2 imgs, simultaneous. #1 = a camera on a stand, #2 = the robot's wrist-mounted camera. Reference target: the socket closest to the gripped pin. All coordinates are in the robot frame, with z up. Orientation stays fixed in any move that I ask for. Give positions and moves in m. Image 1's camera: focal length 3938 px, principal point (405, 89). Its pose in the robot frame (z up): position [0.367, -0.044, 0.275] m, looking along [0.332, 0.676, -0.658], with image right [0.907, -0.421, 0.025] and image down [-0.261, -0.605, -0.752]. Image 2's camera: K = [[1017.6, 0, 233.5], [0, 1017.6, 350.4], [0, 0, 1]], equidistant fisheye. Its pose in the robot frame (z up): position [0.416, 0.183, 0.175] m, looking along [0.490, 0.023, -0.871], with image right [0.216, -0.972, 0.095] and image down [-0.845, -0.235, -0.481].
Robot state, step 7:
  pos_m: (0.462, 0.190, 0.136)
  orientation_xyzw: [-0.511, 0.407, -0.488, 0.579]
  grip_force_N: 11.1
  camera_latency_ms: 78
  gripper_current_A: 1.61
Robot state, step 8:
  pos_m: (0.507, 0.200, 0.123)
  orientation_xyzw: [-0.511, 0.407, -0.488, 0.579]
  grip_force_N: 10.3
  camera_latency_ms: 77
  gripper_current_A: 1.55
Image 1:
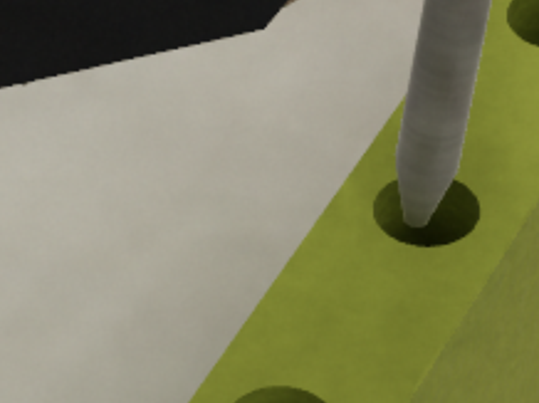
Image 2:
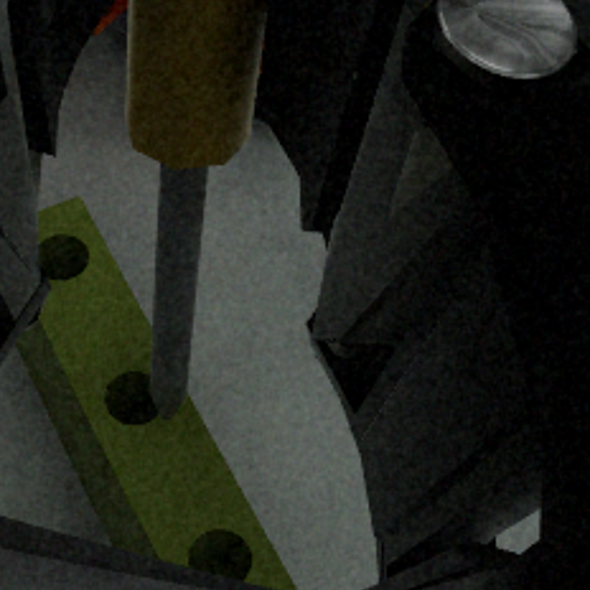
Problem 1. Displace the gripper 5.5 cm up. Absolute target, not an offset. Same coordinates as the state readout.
(0.507, 0.200, 0.178)

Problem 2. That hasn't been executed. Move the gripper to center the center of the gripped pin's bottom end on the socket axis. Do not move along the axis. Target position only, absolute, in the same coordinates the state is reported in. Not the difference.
(0.511, 0.207, 0.123)
